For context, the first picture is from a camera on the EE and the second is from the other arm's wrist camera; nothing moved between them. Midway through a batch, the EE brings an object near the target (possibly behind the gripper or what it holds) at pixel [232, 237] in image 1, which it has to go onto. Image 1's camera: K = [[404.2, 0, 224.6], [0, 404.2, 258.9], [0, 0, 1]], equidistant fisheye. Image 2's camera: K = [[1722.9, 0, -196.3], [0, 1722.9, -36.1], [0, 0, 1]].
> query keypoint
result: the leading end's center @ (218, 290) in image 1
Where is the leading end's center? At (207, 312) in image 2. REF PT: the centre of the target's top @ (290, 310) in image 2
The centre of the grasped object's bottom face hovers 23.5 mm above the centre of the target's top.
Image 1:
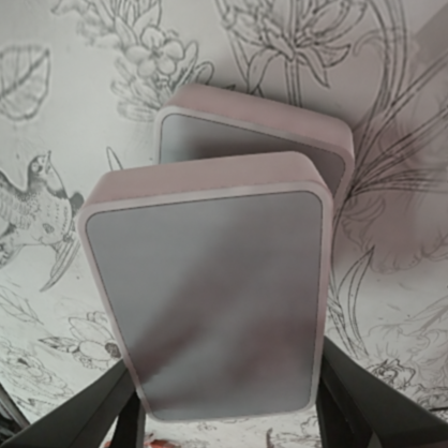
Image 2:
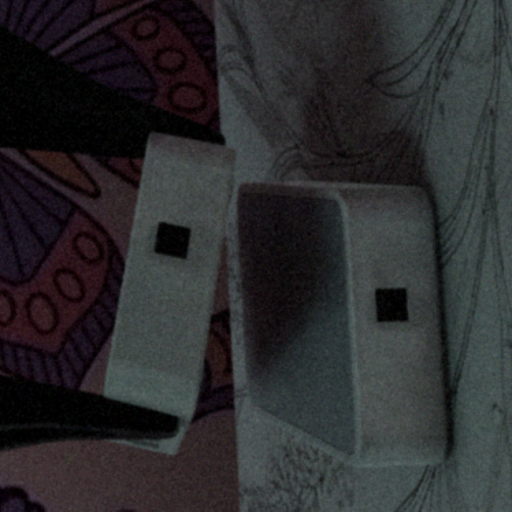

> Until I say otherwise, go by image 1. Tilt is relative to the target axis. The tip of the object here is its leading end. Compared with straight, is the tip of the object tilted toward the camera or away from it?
The tip is tilted 14° away from the camera.

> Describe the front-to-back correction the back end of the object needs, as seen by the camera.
Leaning away from the camera

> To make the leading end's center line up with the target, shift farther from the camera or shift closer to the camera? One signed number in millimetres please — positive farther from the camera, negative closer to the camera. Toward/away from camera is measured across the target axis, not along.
-4.2

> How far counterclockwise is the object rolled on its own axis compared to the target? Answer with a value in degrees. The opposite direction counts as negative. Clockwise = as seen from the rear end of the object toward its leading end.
15

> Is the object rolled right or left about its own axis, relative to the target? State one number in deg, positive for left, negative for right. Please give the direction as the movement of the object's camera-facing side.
15
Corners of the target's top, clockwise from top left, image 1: (153, 99), (363, 152), (283, 329), (148, 292)
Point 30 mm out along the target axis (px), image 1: (213, 297)
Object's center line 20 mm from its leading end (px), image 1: (219, 330)
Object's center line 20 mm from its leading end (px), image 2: (131, 296)
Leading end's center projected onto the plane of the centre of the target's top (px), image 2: (295, 309)
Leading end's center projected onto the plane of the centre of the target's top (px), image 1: (232, 245)

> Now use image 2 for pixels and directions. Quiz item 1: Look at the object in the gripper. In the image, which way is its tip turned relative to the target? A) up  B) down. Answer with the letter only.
B

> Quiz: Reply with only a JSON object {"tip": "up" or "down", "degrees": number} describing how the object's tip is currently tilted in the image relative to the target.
{"tip": "down", "degrees": 14}
